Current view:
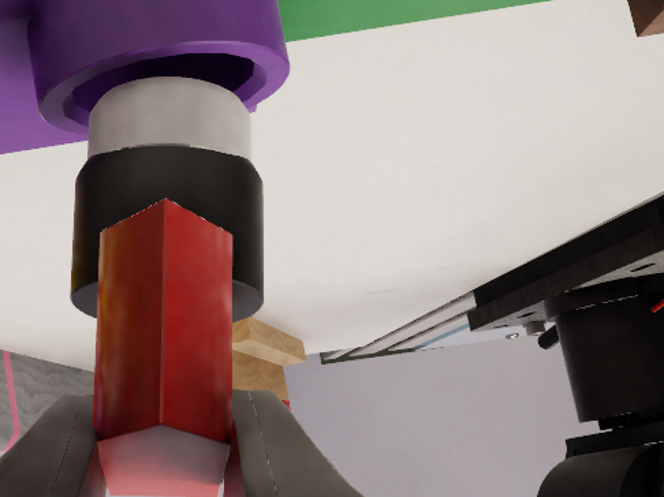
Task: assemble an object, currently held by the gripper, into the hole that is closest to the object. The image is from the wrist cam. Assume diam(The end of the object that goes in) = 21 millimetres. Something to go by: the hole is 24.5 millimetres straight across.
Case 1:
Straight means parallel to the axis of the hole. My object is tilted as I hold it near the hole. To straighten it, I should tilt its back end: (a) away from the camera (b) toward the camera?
a
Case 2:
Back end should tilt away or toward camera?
away
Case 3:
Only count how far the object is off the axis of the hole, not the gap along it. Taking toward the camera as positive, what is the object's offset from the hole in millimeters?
4.4 mm
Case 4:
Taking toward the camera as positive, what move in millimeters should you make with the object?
-4.4 mm
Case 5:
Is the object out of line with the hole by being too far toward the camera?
Yes
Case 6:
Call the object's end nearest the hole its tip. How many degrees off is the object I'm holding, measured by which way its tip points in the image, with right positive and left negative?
10°
